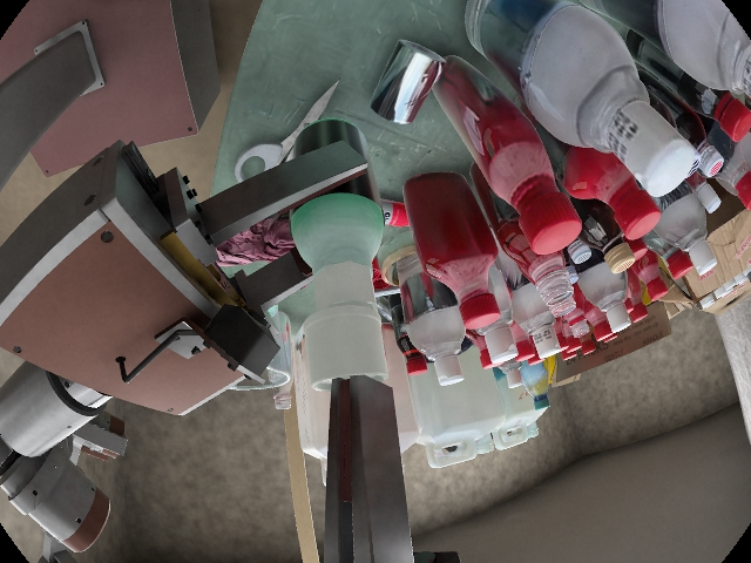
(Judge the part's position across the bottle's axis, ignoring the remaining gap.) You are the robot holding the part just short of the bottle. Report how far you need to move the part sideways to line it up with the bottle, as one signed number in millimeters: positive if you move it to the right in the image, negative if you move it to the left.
+2.7 mm

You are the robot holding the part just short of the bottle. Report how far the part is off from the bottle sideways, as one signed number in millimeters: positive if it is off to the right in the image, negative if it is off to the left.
-2.7 mm
